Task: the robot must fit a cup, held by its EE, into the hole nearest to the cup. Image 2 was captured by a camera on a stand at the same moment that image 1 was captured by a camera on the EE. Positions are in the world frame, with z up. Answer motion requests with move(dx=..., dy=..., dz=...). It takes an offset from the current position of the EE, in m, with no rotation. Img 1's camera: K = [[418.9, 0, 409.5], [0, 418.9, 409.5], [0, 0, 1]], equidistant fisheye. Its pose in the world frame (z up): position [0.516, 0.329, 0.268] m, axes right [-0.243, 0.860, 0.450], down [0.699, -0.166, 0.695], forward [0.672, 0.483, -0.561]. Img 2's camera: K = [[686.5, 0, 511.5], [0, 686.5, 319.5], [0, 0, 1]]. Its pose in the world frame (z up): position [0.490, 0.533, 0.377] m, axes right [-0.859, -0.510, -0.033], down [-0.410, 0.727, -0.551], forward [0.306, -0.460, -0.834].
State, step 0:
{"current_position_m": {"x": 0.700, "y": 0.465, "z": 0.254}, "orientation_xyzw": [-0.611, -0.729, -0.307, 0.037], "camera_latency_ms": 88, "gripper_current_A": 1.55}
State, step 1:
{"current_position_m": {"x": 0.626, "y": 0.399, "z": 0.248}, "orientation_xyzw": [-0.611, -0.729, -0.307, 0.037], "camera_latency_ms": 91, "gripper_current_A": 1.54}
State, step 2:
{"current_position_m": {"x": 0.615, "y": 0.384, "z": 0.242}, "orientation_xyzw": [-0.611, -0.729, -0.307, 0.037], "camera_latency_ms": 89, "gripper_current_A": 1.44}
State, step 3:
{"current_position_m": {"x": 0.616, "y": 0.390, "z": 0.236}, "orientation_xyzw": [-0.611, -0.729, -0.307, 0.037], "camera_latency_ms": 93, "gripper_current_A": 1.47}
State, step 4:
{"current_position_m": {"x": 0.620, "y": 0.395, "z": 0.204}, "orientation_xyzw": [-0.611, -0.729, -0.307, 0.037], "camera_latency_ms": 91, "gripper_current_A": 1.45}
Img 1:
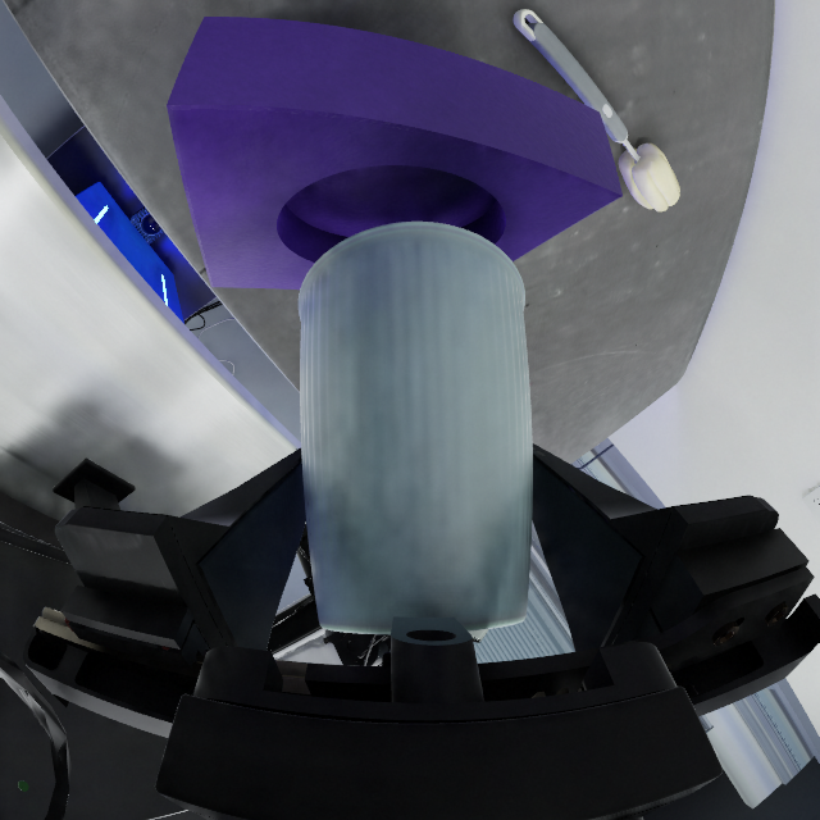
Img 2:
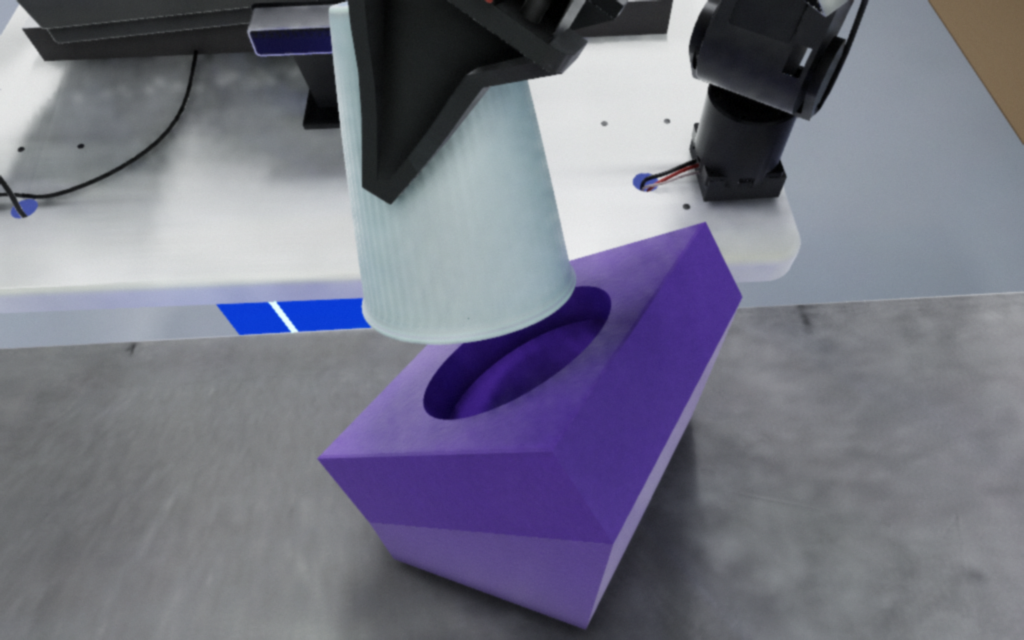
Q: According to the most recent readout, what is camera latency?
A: 91 ms
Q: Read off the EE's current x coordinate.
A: 0.620 m
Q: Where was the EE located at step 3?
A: {"x": 0.616, "y": 0.390, "z": 0.236}
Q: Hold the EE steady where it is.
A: move(dx=0.000, dy=0.000, dz=0.000)
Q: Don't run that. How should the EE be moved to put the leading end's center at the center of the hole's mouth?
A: move(dx=-0.019, dy=0.000, dz=-0.028)
